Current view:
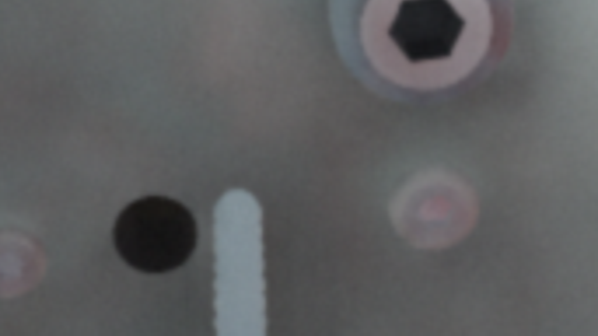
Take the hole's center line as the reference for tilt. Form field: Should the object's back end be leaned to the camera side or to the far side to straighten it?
The back end should be leaned 11° to the camera side.
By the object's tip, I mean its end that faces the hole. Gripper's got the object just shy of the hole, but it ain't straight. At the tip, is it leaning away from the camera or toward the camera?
Toward
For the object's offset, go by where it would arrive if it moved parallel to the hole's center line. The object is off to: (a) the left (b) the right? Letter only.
b
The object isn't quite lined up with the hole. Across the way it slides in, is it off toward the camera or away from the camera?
toward
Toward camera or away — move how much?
5.5 mm away from the camera.
